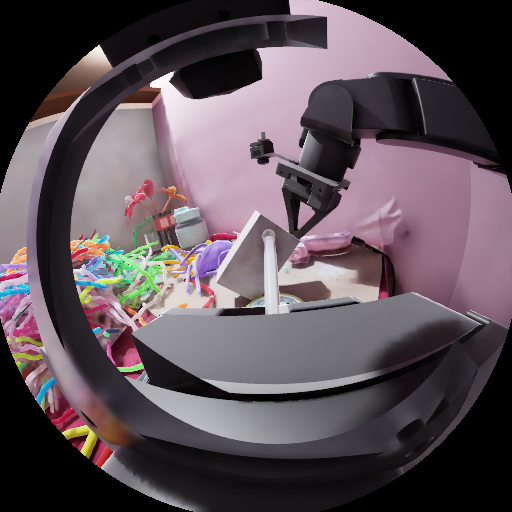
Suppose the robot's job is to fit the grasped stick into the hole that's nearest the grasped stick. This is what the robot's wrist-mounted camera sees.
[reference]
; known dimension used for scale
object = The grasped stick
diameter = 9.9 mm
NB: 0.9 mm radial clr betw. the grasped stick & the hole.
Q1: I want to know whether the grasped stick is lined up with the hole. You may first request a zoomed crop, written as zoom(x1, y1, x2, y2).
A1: zoom(220, 190, 320, 290)
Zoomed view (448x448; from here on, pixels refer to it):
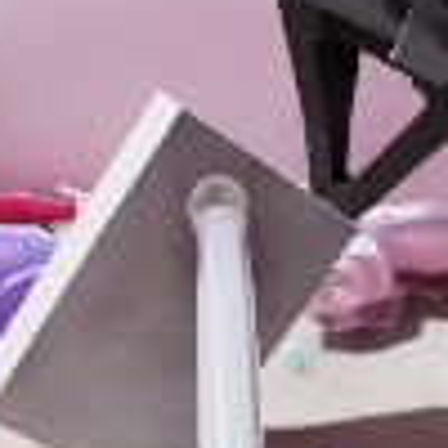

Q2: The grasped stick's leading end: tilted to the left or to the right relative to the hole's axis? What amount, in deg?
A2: Right, 9°

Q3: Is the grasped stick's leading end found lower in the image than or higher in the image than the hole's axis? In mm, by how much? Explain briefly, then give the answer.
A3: Leading end at (221, 225), hole at (217, 203)
Gap along the axis ≈ 2.7 mm
Pushed straight in, it lands at (218, 221)
Its miss has a component of 18.5 px toward the bottom of the picture
Scale that way ≈ 4.81 px/mm
Offset = 18.5 / 4.81 = 3.8 mm
Answer: Lower, 3.8 mm

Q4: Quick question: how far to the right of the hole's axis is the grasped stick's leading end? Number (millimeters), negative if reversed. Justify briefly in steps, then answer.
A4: Leading end at (221, 225), hole at (217, 203)
Gap along the axis ≈ 2.7 mm
Pushed straight in, it lands at (218, 221)
Its miss has a component of 1.4 px to the right
Scale that way ≈ 4.85 px/mm
Offset = 1.4 / 4.85 = 0.3 mm
Answer: 0.3

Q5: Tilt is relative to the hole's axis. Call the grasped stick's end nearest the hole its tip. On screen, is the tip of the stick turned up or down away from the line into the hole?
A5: up

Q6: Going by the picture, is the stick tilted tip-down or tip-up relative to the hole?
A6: tip-up

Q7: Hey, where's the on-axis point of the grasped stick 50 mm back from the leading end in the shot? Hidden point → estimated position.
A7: (231, 432)

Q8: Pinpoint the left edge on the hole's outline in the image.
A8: (188, 204)

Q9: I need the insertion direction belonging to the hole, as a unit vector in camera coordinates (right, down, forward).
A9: [-0.15, -0.34, 0.93]

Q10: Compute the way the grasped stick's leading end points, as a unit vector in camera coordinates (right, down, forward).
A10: [0.02, -0.71, 0.70]

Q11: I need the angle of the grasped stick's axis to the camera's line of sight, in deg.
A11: 40°
